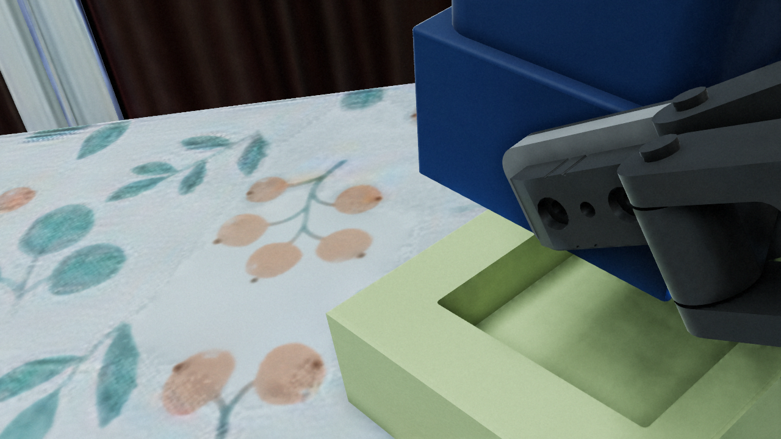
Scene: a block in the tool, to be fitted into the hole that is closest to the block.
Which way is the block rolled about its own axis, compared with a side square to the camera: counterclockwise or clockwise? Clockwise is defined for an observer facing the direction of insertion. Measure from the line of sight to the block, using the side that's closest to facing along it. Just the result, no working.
clockwise

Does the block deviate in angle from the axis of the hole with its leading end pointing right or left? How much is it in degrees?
left, 7°

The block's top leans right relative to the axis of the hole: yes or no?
yes

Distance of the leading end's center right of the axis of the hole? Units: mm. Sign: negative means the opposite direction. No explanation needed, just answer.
0.2

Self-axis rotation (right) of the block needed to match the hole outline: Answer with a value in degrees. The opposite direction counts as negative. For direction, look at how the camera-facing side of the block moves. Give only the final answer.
-5

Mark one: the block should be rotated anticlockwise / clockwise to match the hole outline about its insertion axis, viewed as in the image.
clockwise

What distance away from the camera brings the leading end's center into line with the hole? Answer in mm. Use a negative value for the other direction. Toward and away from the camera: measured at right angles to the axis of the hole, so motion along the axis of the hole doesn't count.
0.6

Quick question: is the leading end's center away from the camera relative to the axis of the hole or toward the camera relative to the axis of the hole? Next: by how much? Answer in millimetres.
toward, 0.6 mm

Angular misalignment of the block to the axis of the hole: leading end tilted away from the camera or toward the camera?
away

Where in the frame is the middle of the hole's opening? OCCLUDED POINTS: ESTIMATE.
[616, 290]

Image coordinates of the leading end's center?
[614, 160]

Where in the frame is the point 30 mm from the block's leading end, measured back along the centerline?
[631, 41]

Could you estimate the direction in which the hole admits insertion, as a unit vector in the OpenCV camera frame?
[0.16, 0.82, 0.55]

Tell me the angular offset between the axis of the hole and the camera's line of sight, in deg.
51°

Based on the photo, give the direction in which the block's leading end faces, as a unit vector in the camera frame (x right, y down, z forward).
[0.06, 0.76, 0.64]

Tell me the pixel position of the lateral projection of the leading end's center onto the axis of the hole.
[614, 159]

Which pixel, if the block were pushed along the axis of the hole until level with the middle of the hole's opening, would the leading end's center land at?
[616, 291]
